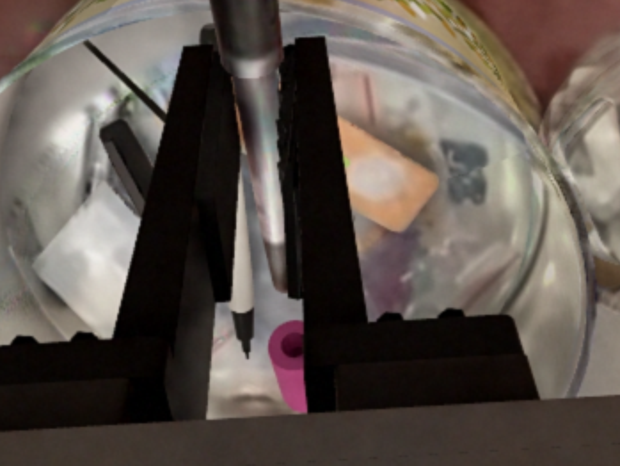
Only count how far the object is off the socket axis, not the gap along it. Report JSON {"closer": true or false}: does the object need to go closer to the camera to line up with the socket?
{"closer": false}

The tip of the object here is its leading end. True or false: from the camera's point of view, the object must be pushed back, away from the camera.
True

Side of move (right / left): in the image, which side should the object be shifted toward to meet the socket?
Left

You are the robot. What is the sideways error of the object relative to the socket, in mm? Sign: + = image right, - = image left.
+2.2 mm

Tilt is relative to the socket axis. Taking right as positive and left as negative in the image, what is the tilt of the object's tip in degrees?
-3.1°

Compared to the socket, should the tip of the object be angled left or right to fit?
Right.
